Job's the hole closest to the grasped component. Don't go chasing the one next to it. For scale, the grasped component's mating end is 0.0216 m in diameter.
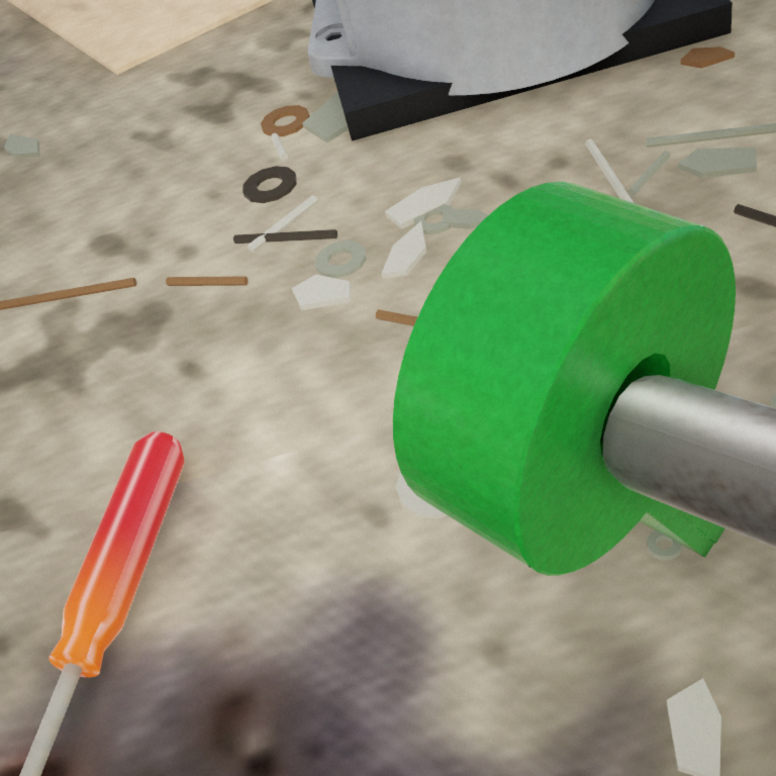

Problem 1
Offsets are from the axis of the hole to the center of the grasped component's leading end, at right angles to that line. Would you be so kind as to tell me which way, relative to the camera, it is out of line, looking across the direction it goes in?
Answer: Toward the camera
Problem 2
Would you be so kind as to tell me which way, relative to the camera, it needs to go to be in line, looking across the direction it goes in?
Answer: Away from the camera
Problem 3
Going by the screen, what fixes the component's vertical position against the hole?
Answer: Bring it higher
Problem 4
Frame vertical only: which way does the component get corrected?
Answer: Toward the top
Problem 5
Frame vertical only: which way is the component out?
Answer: Toward the bottom
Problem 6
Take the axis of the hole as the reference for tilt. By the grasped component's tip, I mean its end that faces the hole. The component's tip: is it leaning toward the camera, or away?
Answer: away
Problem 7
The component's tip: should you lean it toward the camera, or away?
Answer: toward
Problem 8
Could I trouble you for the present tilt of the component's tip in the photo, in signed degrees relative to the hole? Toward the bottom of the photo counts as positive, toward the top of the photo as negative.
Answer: +6°
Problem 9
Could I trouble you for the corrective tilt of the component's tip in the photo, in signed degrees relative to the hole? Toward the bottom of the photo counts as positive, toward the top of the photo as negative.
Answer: -6°
